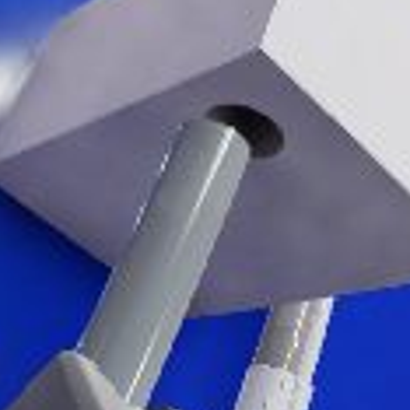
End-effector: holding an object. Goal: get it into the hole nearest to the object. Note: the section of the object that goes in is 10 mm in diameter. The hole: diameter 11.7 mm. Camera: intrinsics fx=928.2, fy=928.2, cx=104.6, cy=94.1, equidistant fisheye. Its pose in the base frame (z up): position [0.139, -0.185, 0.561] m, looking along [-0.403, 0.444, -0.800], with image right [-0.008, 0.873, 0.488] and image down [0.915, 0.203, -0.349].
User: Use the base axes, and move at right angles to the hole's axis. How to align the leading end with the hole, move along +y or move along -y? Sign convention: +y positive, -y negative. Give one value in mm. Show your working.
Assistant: Move right ≈ 3.0 mm, along [0.36, 0.82, 0.45]
Move farther from the camera ≈ 0.7 mm, along [0.18, 0.41, -0.90]
y: 3.0 × 0.82 + 0.7 × 0.41 = 2.7 mm
Final answer: 2.7
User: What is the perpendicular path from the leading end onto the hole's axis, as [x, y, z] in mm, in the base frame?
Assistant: [1.2, 2.8, 0.7]
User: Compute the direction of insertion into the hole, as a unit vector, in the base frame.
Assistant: [-0.91, 0.41, 0.00]
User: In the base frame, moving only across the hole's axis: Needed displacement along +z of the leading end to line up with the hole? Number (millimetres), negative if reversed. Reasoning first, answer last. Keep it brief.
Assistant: Move right ≈ 3.0 mm, along [0.36, 0.82, 0.45]
Move farther from the camera ≈ 0.7 mm, along [0.18, 0.41, -0.90]
z: 3.0 × 0.45 + 0.7 × -0.9 = 0.7 mm
Final answer: 0.7
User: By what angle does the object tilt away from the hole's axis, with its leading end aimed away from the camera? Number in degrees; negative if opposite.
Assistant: -3
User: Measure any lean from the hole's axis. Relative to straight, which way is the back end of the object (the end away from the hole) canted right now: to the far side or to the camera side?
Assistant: Far side
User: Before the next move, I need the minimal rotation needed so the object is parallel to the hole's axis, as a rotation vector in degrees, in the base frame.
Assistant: [-2, -3, 0]
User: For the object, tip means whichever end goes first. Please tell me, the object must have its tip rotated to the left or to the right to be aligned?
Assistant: To the left.
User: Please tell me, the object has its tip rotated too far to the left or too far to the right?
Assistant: Too far to the right.
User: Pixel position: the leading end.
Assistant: (215, 141)
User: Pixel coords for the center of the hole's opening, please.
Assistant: (242, 132)
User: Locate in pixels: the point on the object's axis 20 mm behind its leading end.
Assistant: (159, 270)
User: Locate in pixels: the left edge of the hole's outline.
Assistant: (202, 117)
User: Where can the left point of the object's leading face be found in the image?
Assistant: (180, 127)
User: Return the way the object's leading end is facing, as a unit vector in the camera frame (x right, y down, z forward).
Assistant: [0.40, -0.77, 0.50]
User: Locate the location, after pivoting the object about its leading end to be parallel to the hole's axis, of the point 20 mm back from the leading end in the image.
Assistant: (165, 269)
